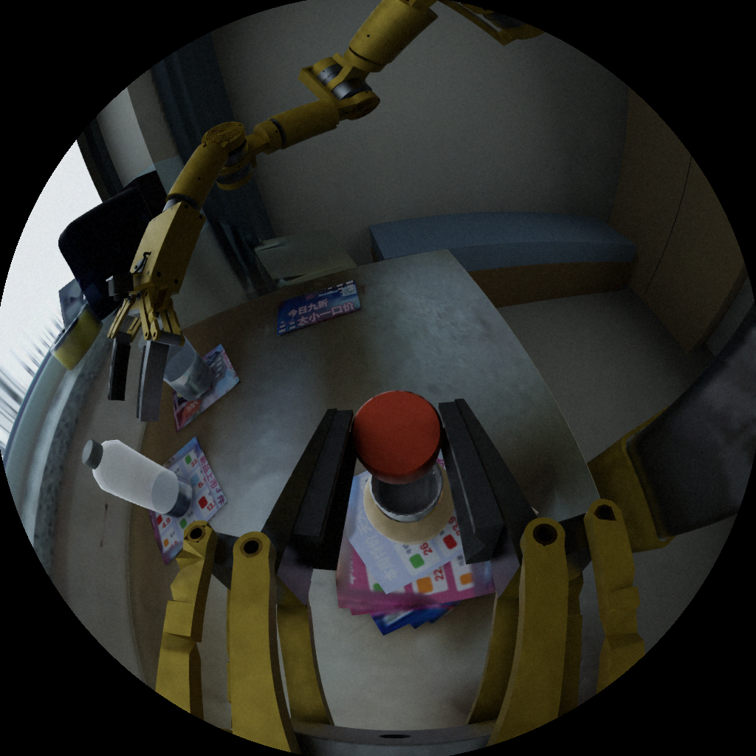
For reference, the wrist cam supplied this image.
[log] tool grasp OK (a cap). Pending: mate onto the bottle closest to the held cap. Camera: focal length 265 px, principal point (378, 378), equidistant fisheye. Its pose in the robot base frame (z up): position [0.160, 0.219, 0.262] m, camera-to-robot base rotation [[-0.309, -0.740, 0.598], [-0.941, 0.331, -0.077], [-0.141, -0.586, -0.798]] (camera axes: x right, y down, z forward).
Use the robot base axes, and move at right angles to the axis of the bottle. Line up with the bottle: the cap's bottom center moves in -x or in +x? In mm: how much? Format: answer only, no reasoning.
17.7 mm -x
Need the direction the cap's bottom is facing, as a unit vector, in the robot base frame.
[0.07, -0.02, -1.00]
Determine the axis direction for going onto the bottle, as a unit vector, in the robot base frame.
[0.00, 0.00, -1.00]
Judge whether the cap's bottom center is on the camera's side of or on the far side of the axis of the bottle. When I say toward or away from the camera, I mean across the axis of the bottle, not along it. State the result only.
Far side
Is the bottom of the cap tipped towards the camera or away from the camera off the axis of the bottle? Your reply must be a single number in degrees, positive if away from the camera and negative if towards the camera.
4
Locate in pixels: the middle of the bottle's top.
(406, 481)
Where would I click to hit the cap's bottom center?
(399, 444)
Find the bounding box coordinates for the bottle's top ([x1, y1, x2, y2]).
[369, 447, 443, 517]
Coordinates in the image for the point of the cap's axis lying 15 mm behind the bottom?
(396, 434)
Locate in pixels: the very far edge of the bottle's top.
(399, 447)
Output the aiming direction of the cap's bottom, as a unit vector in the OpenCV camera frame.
[0.13, 0.52, 0.84]
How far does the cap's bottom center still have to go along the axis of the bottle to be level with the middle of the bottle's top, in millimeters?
Can't tell exactly from nearly end-on: about 1 to 15 mm. A look from the side would settle it.
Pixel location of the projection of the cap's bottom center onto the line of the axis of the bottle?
(405, 478)
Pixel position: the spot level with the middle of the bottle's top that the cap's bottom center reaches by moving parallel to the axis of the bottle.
(399, 448)
